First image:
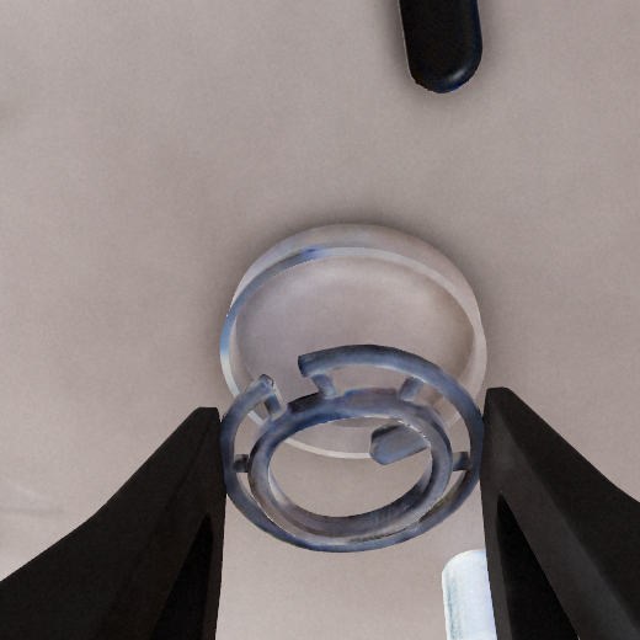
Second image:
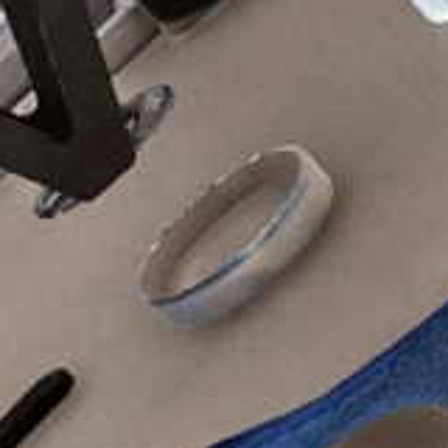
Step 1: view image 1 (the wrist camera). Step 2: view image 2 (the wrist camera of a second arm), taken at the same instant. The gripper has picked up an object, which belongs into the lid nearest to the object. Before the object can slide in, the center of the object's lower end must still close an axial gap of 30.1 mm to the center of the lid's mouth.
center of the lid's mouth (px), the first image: x=352, y=363
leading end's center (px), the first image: x=346, y=453
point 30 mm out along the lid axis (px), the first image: x=345, y=485
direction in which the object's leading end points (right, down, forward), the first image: [-0.01, -0.42, 0.91]
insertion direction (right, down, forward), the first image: [0.04, -0.44, 0.90]
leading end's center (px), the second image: x=107, y=157
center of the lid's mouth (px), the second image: x=219, y=224
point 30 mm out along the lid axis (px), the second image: x=131, y=135
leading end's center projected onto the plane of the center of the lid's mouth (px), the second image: x=194, y=245
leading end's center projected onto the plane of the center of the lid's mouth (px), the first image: x=354, y=331
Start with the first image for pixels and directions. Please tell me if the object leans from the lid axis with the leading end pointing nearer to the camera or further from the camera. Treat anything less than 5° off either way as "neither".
neither
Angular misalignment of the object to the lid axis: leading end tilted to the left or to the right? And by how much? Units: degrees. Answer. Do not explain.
left, 3°
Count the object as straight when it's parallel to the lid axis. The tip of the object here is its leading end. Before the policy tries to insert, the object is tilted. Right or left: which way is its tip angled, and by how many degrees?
Left, 3 degrees
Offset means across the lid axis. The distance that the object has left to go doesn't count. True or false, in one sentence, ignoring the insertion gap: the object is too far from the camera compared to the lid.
False, it is not too far from the camera.
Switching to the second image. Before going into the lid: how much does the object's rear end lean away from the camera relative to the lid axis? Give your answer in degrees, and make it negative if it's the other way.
+3
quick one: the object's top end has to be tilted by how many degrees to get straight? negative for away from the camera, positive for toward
+3°
